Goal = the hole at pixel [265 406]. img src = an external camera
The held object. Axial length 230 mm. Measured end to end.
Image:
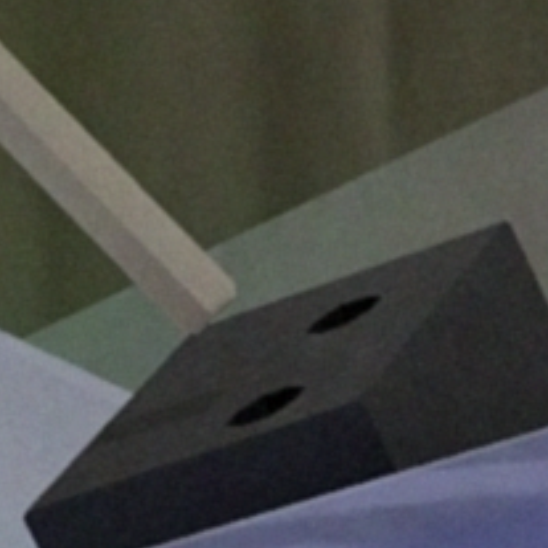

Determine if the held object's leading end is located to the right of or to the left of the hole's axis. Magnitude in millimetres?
left, 0.4 mm
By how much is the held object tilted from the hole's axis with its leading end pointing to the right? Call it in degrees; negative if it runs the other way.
+18
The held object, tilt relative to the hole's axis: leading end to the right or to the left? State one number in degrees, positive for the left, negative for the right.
-18
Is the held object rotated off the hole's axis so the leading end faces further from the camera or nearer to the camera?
nearer
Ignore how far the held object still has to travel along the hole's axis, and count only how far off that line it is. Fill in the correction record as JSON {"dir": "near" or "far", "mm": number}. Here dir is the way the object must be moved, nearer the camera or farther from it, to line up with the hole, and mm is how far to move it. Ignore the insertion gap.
{"dir": "near", "mm": 9.5}
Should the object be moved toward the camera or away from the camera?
toward the camera
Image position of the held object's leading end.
[216, 314]
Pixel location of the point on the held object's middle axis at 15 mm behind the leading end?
[100, 196]
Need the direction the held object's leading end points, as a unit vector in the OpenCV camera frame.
[0.70, 0.71, -0.06]
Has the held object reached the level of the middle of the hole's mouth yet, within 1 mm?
no
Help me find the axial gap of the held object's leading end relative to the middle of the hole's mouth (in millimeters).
7.3 mm
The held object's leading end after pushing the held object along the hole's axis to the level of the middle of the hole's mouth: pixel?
[250, 385]
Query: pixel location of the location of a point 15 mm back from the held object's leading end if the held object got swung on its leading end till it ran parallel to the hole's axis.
[143, 168]
